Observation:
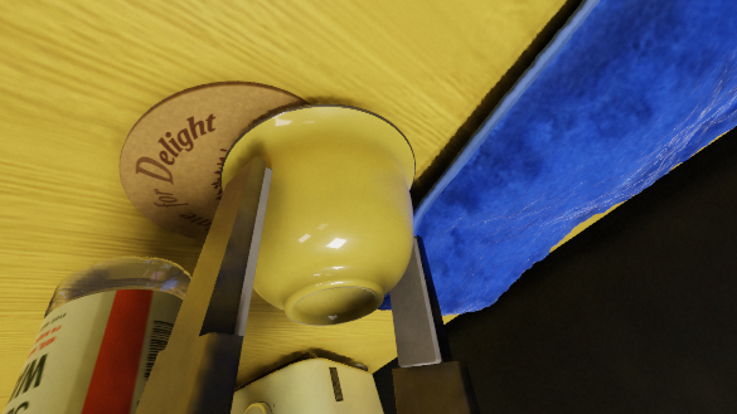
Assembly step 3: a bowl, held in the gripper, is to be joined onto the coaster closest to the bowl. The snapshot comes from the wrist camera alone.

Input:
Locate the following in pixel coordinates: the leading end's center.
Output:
(322, 184)

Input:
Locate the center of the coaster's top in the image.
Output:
(244, 179)

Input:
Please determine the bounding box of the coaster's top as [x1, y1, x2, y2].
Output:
[118, 85, 341, 242]

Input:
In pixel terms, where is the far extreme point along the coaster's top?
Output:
(263, 238)

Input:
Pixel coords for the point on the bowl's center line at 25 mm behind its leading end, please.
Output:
(327, 229)

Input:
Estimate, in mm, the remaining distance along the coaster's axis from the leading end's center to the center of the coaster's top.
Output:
9.8 mm

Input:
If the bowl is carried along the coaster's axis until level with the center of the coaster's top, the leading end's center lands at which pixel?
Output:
(317, 171)

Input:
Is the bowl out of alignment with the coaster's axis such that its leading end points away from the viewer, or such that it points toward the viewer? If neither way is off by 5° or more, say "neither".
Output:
neither

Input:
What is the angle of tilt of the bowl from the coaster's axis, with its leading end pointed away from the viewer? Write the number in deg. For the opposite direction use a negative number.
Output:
-1

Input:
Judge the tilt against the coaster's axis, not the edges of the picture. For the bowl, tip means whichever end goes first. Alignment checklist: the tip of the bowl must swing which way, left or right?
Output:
left

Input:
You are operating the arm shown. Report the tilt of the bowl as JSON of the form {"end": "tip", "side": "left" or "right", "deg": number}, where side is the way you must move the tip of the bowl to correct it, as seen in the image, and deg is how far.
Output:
{"end": "tip", "side": "left", "deg": 9}

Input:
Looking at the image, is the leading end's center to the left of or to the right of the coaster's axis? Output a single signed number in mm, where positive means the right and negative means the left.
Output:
34.7

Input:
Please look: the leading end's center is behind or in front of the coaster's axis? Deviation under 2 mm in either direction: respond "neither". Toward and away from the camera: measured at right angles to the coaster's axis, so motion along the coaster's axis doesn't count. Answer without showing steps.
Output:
Behind

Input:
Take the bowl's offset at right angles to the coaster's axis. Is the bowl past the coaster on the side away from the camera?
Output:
Yes

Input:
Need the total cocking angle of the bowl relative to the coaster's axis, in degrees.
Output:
9
